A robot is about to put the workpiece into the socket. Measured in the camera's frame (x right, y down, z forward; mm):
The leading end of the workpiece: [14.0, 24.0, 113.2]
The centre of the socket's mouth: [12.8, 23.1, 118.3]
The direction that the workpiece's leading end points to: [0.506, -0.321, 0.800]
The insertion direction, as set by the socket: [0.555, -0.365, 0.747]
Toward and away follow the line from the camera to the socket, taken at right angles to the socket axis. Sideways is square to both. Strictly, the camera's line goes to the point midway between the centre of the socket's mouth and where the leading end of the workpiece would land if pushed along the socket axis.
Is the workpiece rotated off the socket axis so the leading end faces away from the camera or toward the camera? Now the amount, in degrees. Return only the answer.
Away, 4.7 degrees
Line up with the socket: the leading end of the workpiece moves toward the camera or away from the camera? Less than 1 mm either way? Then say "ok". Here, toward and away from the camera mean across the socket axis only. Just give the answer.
Away
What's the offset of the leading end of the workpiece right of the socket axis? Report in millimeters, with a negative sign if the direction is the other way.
2.7
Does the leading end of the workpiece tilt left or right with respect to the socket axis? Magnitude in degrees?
Left, 1.0 degrees
